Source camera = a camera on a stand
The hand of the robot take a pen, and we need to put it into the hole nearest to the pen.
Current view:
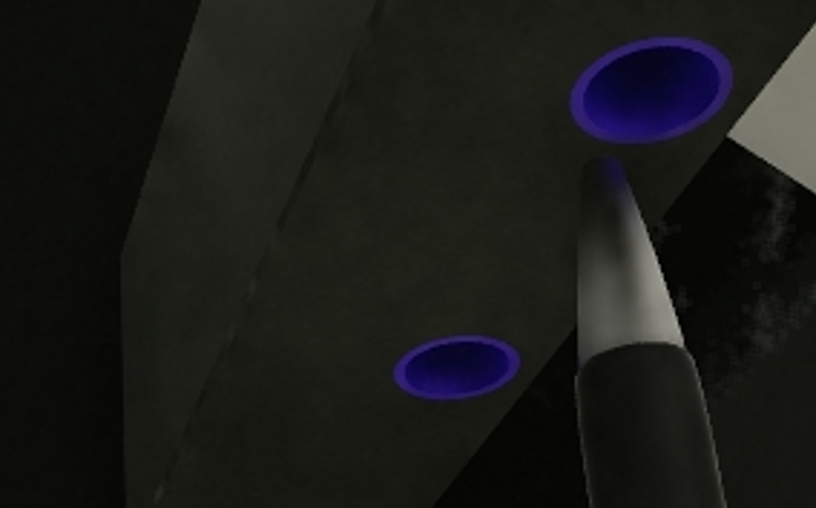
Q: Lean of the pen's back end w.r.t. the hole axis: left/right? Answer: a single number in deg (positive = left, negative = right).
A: 1
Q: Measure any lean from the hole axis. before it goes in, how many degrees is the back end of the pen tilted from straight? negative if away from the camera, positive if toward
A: -6°
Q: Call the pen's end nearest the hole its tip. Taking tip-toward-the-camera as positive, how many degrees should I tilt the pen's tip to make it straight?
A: -6 degrees
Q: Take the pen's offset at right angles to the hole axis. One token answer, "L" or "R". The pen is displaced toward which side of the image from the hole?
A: L
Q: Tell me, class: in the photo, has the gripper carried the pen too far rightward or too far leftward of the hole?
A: It has carried it too far leftward.
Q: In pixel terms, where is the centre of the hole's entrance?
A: (651, 92)
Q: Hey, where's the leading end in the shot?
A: (601, 166)
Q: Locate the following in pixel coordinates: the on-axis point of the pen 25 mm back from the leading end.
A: (645, 432)
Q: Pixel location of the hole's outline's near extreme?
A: (644, 48)
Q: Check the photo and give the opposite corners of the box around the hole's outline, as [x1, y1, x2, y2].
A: [583, 46, 719, 135]
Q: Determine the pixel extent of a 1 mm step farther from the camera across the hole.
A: 7.0
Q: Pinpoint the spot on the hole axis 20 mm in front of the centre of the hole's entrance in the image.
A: (691, 283)
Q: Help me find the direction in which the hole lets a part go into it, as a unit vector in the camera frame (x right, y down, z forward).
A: [-0.12, -0.89, 0.44]
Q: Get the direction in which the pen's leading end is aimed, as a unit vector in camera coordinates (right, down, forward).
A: [-0.12, -0.93, 0.34]
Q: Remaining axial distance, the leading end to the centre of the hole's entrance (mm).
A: 7 mm
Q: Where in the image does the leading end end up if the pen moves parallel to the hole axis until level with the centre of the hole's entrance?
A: (589, 106)
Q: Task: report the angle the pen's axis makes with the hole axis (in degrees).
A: 6°
